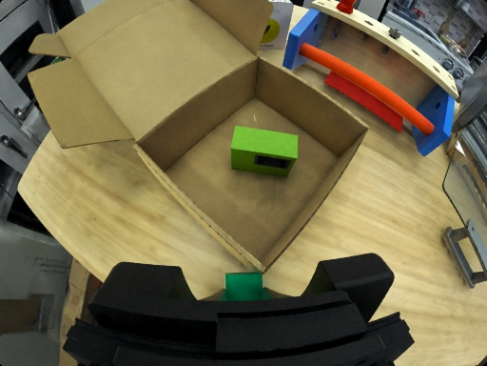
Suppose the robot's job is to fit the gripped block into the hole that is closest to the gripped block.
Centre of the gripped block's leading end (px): [242, 273]
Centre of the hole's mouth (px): [272, 162]
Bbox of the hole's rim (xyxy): [256, 155, 288, 168]
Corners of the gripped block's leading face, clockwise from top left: [224, 272], [258, 271], [262, 273], [225, 274]
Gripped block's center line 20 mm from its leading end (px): [243, 297]
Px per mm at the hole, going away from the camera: 0.5
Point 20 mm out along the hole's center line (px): [270, 181]
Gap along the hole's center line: 104.8 mm
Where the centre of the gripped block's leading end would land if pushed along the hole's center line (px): [258, 156]
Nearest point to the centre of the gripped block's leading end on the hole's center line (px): [259, 274]
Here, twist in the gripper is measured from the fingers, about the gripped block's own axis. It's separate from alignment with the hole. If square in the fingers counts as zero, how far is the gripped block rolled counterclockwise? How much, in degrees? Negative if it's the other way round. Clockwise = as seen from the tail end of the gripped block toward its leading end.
-7
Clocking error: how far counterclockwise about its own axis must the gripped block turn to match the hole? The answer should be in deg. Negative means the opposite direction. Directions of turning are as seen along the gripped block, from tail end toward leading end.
6
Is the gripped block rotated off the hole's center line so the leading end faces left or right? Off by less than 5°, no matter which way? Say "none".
Left
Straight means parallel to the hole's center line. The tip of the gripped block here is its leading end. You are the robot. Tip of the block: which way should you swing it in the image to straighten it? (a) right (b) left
a
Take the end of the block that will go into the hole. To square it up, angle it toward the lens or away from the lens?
Away from the lens
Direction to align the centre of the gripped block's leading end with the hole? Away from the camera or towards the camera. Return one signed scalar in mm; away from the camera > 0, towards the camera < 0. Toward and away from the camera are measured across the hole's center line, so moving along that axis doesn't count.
7.6
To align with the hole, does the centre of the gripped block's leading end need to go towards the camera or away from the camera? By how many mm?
Away, 7.6 mm
